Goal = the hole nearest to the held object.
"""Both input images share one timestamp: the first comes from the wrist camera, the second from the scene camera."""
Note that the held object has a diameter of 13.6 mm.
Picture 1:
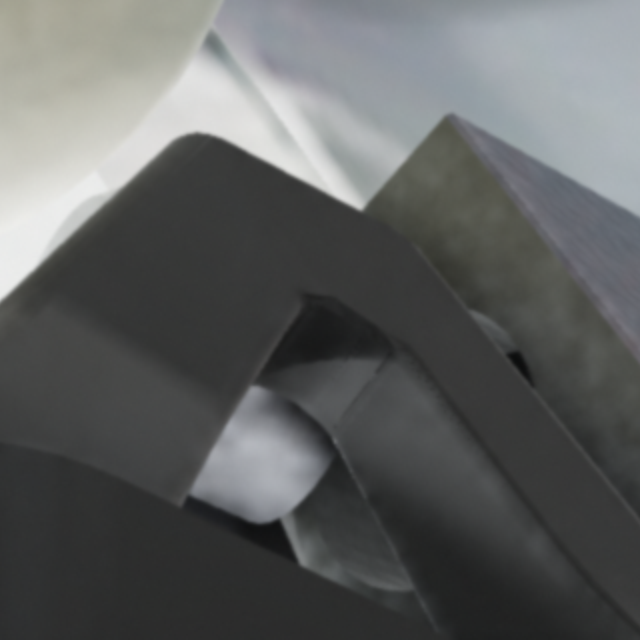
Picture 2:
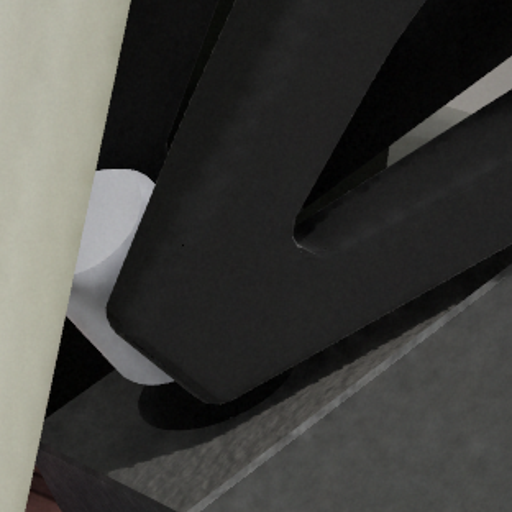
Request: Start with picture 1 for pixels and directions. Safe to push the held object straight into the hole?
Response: No. Tilt the held object's back end 21° nearer to the camera, pivoting on its leading end. Shift the held object 2.0 mm nearer to the camera. Then push it straight in.
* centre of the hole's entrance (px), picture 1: [418, 445]
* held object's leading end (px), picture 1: [298, 397]
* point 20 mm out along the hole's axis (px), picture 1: [165, 340]
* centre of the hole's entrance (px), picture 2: [217, 378]
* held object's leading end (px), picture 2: [175, 320]
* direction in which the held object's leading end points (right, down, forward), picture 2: [0.42, 0.53, 0.74]
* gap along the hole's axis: 7.8 mm
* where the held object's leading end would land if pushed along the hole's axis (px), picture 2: [209, 391]
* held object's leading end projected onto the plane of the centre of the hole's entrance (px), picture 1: [391, 436]
